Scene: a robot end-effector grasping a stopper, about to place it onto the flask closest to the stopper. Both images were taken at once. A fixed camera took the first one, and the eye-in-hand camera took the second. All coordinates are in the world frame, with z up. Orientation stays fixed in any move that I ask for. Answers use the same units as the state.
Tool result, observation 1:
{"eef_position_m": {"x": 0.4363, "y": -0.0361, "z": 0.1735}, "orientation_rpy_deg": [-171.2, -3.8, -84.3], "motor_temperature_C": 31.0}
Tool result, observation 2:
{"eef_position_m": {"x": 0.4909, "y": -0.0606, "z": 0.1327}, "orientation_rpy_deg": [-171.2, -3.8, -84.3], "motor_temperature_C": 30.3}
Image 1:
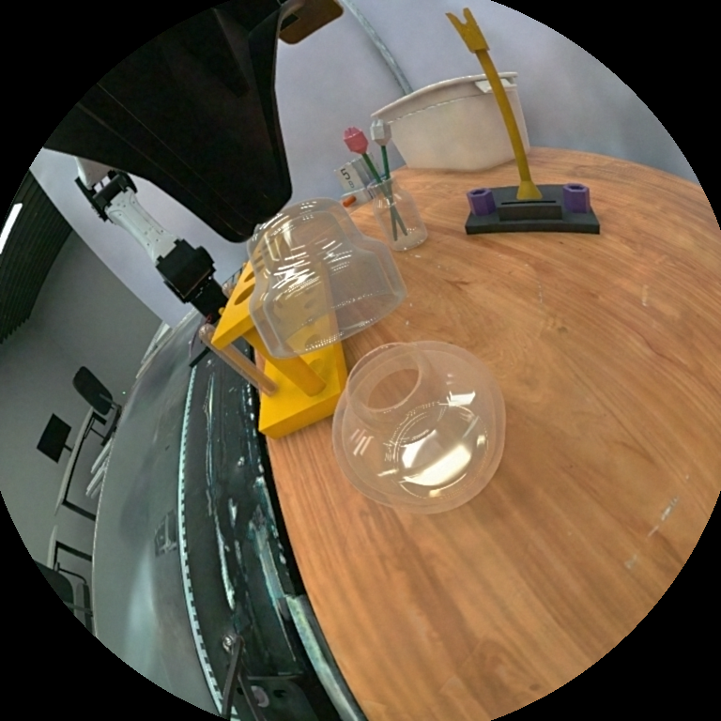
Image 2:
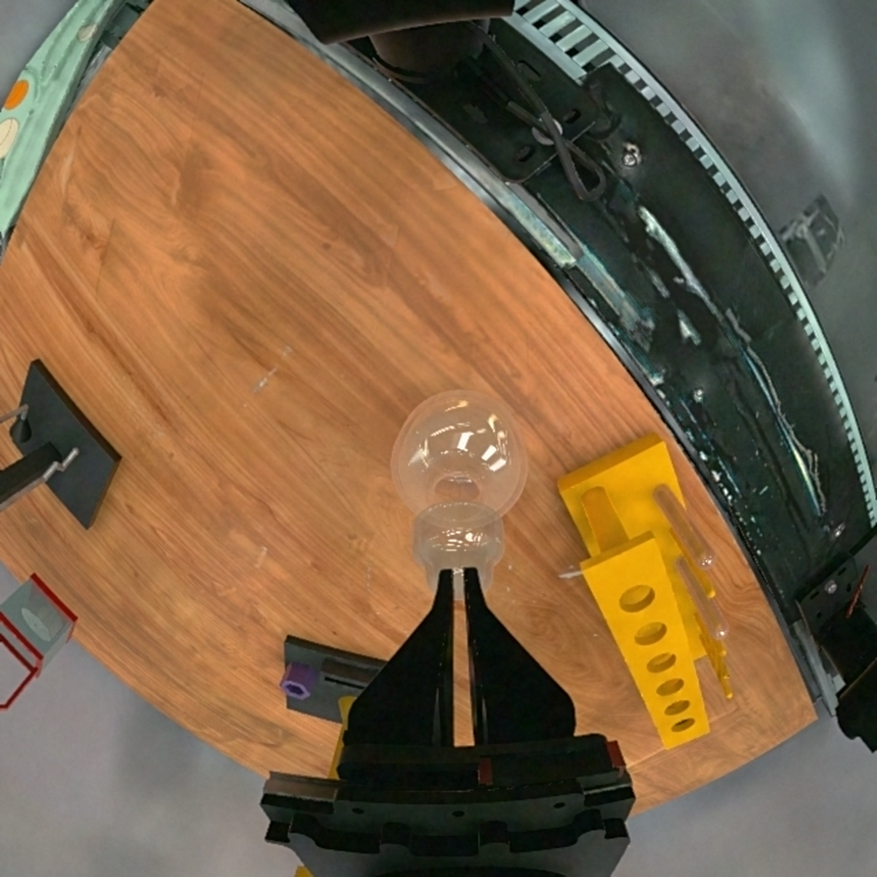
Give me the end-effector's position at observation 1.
{"x": 0.4363, "y": -0.0361, "z": 0.1735}
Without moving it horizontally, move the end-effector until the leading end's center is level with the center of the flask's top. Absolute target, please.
{"x": 0.4909, "y": -0.0606, "z": 0.1063}
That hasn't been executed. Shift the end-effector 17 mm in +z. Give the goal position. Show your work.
Now at {"x": 0.4909, "y": -0.0606, "z": 0.1327}
Move by {"x": 0.0000, "y": 0.0000, "z": 0.0170}
x: 0.4909 + 0.0000 = 0.4909
y: -0.0606 + 0.0000 = -0.0606
z: 0.1327 + 0.0170 = 0.1497
Answer: {"x": 0.4909, "y": -0.0606, "z": 0.1497}
